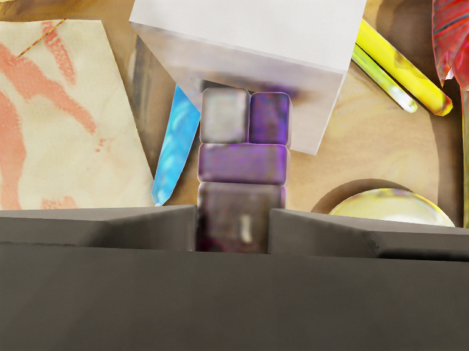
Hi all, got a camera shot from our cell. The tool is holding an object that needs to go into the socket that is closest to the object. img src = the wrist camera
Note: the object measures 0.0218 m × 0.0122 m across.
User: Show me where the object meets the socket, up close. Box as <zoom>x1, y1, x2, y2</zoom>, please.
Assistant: <zoom>140, 0, 410, 270</zoom>
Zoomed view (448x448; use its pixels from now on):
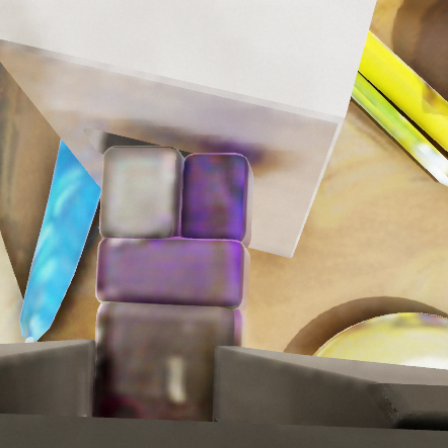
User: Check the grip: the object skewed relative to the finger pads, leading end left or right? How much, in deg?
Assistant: right, 1 degree
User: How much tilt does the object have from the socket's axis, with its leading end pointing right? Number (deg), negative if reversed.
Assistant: -13
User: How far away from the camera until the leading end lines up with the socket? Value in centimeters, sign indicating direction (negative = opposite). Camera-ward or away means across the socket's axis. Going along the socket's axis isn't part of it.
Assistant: 1.24
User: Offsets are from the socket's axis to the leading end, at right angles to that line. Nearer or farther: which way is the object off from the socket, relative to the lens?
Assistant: Nearer
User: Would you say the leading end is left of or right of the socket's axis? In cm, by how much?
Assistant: right, 0.26 cm
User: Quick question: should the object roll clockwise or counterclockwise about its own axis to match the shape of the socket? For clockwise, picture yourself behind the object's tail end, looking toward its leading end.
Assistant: clockwise
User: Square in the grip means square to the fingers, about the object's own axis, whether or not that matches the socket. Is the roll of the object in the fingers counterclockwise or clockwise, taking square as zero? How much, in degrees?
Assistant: counterclockwise, 13 degrees
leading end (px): (178, 152)
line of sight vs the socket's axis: 76 degrees
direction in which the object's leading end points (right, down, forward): [0.05, -1.00, 0.06]
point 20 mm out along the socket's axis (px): (127, 271)
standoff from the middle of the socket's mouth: 0.15 cm
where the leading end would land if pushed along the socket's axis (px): (181, 143)
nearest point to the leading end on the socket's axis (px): (158, 166)
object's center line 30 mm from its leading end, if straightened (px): (124, 342)
